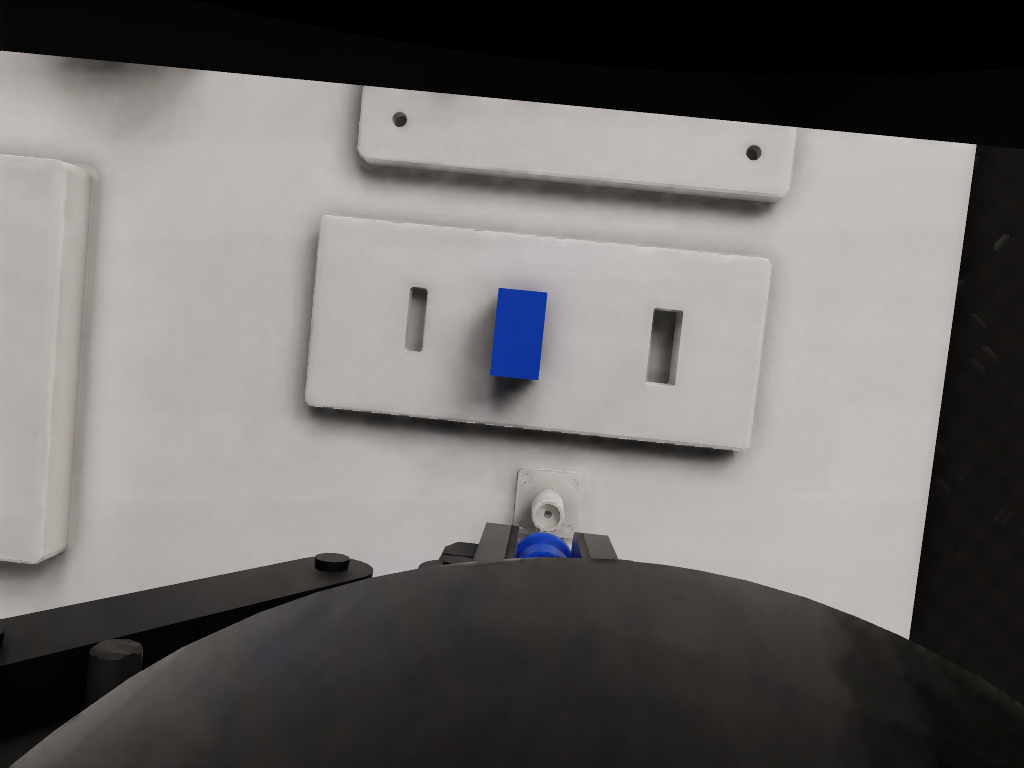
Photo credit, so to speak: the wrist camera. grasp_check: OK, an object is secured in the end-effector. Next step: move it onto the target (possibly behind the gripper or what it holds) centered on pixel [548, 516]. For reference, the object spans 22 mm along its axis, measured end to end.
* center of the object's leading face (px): x=541, y=563
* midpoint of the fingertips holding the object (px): x=541, y=588
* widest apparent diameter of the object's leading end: 64 px
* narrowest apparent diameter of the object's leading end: 63 px
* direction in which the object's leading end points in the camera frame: [0.03, -0.06, 1.00]
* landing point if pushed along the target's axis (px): x=542, y=527

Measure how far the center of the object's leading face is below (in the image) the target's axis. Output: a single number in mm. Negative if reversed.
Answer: 3

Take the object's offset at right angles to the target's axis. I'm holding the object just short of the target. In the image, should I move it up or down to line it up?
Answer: up
